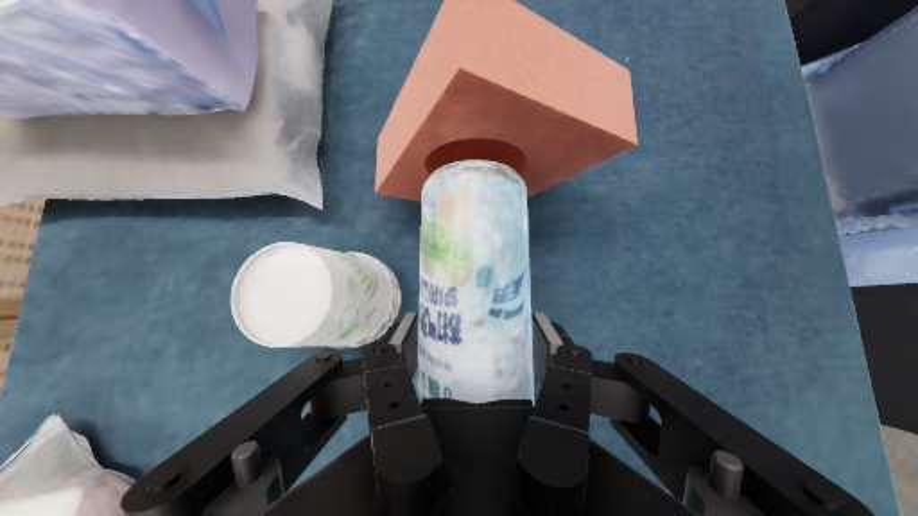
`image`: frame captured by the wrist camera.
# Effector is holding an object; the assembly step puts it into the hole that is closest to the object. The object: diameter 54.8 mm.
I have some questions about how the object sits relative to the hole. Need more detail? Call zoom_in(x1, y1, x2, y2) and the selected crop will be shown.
zoom_in(190, 26, 680, 516)
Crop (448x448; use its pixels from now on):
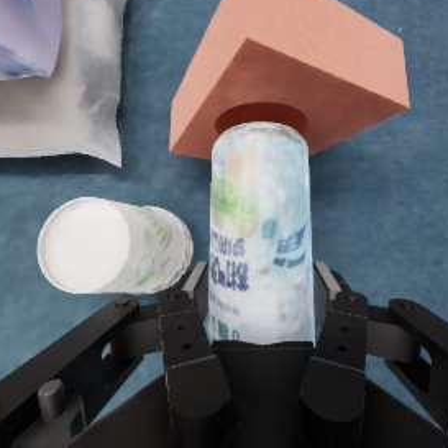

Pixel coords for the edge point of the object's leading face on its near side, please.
(259, 120)

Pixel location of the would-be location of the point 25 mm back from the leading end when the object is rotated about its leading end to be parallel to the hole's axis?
(260, 182)

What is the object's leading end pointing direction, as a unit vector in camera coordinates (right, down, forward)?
[0.00, -0.99, 0.17]

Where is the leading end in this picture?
(259, 141)

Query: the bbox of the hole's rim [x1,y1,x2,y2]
[214, 102, 308, 147]

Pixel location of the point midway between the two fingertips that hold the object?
(260, 280)

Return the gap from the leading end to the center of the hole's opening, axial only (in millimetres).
13

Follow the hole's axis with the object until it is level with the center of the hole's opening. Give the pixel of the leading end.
(259, 121)

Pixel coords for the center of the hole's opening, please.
(261, 128)

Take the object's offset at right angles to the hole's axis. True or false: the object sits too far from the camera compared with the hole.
False

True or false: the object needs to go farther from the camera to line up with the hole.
True

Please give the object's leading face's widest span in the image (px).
84

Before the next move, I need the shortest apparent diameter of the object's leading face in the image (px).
36
